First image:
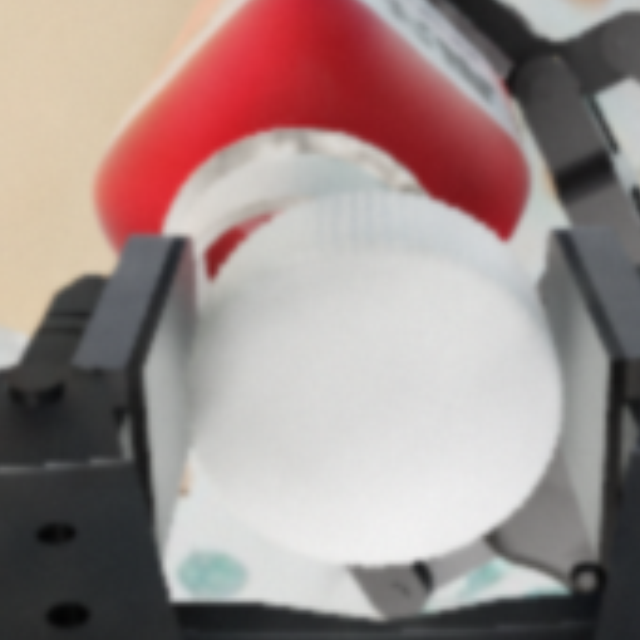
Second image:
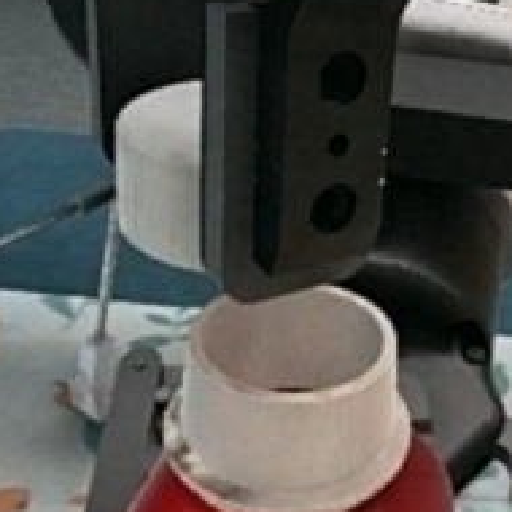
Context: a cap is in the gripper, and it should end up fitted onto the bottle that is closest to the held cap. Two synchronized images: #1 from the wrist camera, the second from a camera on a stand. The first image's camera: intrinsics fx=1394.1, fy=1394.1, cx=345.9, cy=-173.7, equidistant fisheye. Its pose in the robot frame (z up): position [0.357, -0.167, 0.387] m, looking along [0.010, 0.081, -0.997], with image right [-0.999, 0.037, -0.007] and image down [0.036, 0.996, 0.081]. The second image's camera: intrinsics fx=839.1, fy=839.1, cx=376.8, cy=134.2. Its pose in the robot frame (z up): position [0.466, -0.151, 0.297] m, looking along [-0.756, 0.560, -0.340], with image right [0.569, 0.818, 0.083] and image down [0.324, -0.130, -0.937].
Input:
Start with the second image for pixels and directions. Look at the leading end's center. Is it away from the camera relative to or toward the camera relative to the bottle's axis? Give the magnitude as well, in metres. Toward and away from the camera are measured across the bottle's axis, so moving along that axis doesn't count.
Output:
away, 0.007 m
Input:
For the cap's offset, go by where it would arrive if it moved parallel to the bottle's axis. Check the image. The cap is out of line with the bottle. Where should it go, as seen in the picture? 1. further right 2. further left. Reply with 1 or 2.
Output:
1
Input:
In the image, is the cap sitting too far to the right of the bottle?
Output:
No
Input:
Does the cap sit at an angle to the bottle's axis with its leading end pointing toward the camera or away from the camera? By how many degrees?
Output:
0 degrees
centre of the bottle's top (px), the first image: (296, 315)
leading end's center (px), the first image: (372, 351)
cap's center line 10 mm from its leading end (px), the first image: (373, 390)
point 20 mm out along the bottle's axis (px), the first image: (289, 386)
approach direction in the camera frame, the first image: [0.01, -0.08, 1.00]
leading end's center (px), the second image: (252, 212)
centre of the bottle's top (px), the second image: (293, 333)
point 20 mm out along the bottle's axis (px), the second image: (300, 220)
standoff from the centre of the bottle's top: 0.018 m
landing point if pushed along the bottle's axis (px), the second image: (248, 308)
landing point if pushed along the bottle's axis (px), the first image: (370, 291)
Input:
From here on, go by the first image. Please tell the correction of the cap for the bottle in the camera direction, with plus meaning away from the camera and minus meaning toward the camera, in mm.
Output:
+4 mm
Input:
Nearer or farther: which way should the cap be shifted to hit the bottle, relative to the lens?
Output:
Farther
